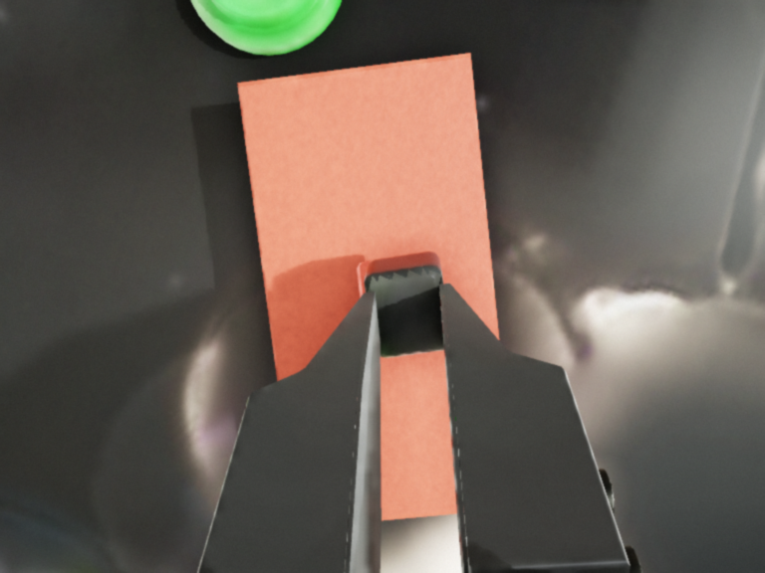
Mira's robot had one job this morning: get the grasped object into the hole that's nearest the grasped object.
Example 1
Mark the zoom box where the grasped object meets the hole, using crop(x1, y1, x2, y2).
crop(300, 200, 510, 410)
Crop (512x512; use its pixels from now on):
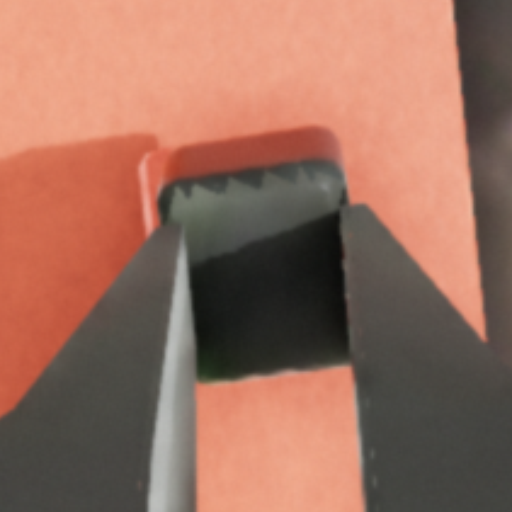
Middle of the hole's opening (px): [237, 242]
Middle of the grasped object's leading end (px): [264, 225]
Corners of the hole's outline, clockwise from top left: [136, 150], [316, 130], [338, 334], [160, 352]
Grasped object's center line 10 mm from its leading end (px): [264, 276]
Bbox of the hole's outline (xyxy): [136, 130, 338, 352]
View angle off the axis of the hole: 7.6°
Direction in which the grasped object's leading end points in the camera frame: [0.04, -0.31, 0.95]
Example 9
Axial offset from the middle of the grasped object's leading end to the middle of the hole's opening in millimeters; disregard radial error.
Can't tell exactly when looking along the axis: about 7 to 22 mm. A look from the side would help.
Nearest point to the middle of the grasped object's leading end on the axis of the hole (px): [231, 272]
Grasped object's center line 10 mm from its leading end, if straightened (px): [262, 244]
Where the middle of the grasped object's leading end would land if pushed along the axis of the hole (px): [267, 201]
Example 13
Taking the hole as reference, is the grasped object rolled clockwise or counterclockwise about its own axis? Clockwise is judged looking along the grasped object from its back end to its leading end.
Counterclockwise
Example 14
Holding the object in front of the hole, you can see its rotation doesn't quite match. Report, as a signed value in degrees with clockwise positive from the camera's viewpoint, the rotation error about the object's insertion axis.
-2.5 degrees
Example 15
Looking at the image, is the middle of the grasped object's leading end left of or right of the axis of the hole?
Right
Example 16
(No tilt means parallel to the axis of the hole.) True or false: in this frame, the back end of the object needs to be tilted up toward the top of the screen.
True
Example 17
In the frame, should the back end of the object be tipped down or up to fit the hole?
up
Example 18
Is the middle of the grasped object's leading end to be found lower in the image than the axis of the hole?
No
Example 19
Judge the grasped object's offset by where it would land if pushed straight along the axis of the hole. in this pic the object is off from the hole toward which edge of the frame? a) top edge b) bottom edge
a
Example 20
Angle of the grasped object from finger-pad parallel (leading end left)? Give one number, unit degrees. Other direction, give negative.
0.0
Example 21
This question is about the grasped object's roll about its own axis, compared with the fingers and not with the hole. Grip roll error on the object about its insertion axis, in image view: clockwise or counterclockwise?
counterclockwise
